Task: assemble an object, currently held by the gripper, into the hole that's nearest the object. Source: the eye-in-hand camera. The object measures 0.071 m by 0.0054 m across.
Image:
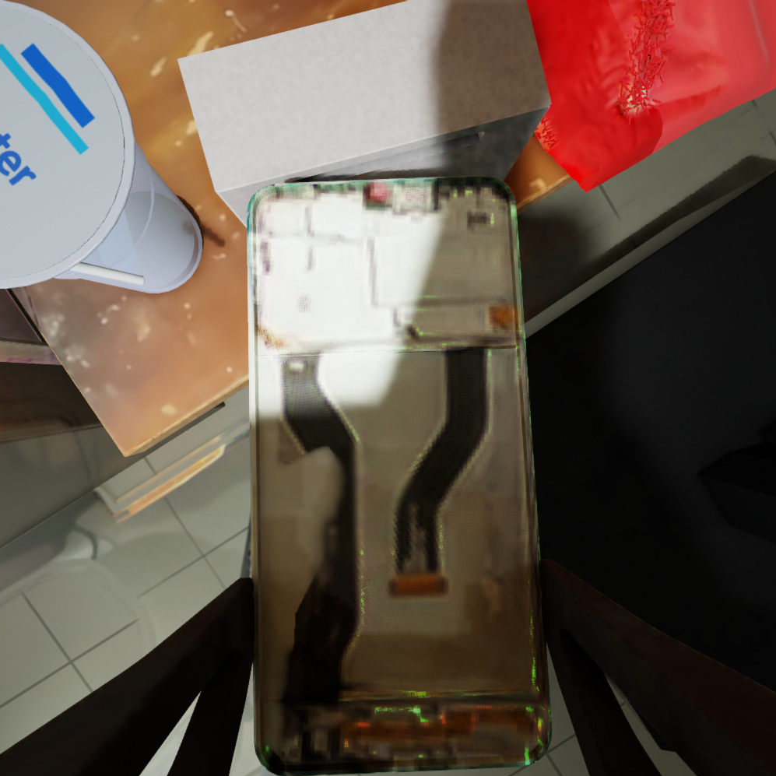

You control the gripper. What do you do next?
Swing the object's tail end 12° right and 9° farther from the camera, pivoting on its leading end. Move the object 22.1 mm farther from the camera. Then push it straight in.
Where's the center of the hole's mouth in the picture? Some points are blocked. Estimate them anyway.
(374,165)
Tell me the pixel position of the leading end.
(380,183)
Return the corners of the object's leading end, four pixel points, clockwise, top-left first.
(258,182), (500,172), (495,184), (265,193)
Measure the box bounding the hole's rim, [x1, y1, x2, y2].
[262, 130, 485, 198]
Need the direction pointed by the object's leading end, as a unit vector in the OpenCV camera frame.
[-0.04, -1.00, 0.08]
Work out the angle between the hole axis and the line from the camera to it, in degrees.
64°
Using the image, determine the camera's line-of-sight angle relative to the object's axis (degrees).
58°
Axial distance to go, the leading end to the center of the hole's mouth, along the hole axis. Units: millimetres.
15.7 mm
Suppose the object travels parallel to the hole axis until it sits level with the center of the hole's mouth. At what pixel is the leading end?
(365,125)
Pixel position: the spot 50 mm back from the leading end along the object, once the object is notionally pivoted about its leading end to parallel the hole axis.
(428,363)
